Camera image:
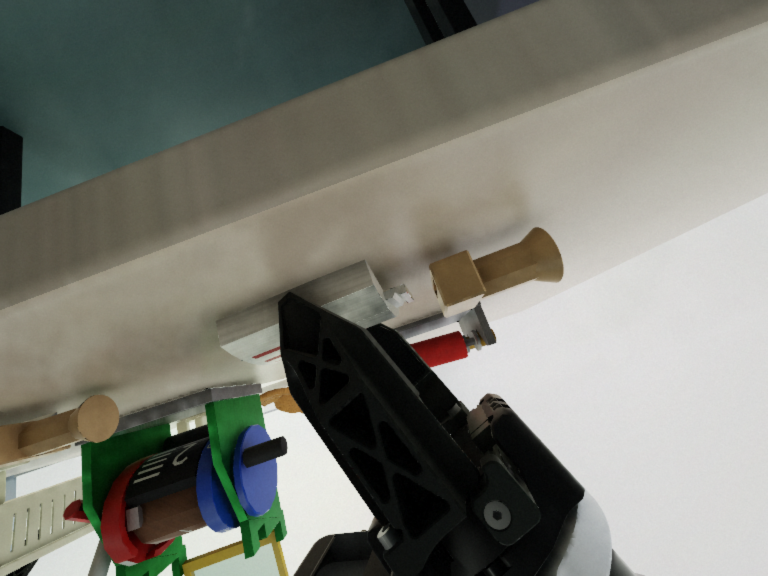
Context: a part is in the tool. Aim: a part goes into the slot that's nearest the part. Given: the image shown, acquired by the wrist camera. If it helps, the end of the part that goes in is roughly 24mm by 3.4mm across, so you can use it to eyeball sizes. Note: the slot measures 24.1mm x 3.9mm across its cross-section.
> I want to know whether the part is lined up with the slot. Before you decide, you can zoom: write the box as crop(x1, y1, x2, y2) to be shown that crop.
crop(240, 190, 530, 480)
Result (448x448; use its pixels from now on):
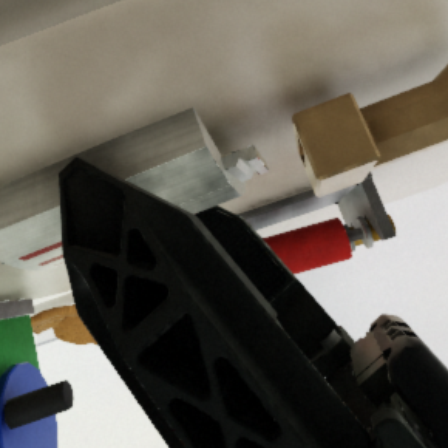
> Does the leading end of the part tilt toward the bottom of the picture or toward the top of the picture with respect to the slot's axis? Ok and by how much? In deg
1 degree up
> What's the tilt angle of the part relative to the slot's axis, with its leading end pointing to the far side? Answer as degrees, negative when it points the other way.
-1
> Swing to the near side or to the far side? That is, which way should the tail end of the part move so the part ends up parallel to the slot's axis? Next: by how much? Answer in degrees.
1 degree to the near side
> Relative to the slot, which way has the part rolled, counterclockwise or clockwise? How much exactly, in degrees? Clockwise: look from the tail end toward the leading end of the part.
1 degree clockwise
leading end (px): (262,159)
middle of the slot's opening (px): (301,152)
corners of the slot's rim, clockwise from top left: (297,134), (303,149), (305,167), (300,155)
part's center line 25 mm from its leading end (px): (176,192)
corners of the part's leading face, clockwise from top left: (253,144), (265,160), (269,171), (258,157)
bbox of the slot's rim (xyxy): [297, 134, 305, 167]
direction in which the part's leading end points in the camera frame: [0.92, -0.37, -0.13]
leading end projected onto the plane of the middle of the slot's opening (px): (299,145)
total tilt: 2 degrees
